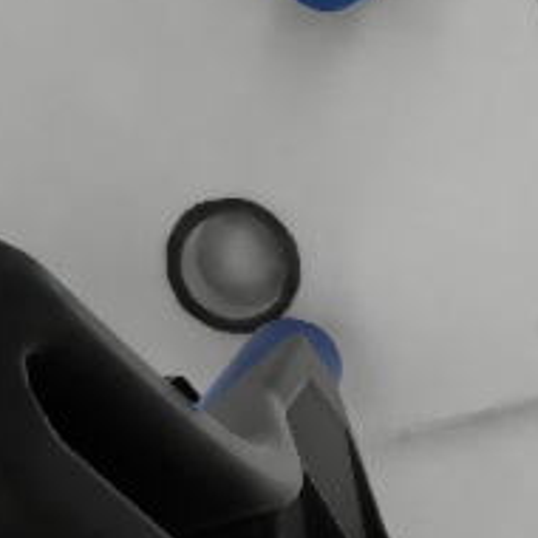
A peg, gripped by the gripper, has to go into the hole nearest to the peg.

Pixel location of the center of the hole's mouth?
[233, 267]

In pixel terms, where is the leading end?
[292, 366]

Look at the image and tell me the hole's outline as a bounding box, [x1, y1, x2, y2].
[180, 213, 286, 319]

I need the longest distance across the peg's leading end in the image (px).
103 px

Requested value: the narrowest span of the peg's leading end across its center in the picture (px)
95 px

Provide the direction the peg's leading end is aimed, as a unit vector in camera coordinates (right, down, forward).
[0.15, -0.28, 0.95]

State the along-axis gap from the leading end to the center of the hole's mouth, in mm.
5 mm

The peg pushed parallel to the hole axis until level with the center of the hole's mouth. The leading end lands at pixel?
[298, 356]

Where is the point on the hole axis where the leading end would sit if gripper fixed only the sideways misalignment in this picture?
[224, 275]

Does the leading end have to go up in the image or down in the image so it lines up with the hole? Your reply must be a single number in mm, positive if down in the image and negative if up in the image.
-14

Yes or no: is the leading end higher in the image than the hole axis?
no
